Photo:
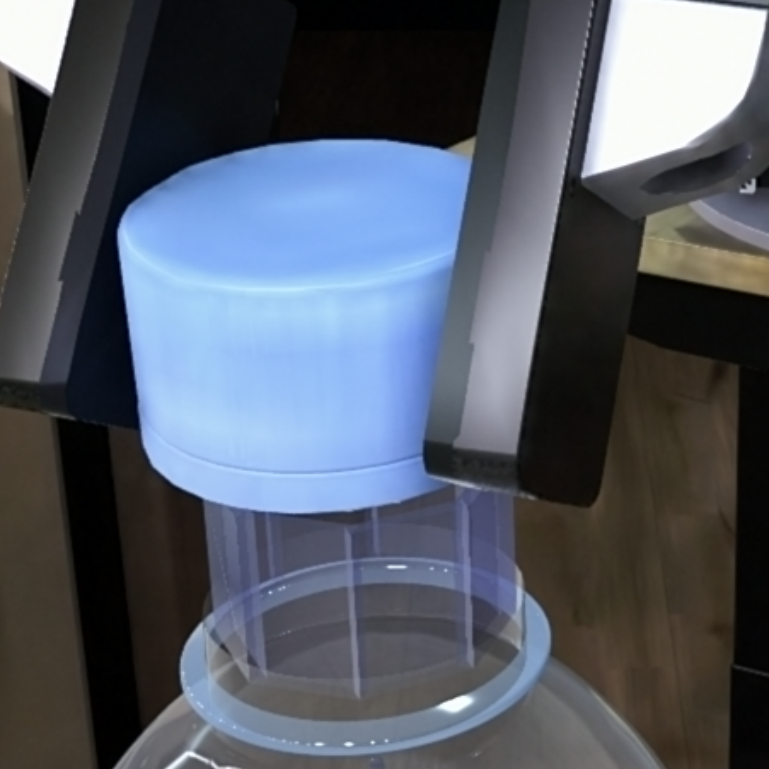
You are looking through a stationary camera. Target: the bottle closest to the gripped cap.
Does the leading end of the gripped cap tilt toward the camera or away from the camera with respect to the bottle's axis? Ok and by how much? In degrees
away, 5 deg
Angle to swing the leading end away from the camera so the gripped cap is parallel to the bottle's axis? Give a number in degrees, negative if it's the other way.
-5
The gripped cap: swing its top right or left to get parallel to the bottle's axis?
right
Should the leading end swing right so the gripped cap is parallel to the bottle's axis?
no
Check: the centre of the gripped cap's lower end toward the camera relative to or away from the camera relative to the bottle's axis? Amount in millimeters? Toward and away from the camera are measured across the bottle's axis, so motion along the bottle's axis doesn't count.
toward, 1.8 mm
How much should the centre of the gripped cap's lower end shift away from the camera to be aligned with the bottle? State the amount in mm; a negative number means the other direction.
1.8
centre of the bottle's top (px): (358,463)
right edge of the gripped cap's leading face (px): (529,397)
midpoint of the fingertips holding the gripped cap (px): (298,459)
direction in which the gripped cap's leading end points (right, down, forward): [-0.03, 0.90, 0.43]
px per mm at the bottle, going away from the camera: 5.2
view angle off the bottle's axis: 65 deg
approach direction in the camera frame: [-0.04, 0.93, 0.36]
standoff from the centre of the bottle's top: 5.2 mm
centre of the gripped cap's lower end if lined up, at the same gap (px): (355,406)
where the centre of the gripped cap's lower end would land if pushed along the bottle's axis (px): (344,474)
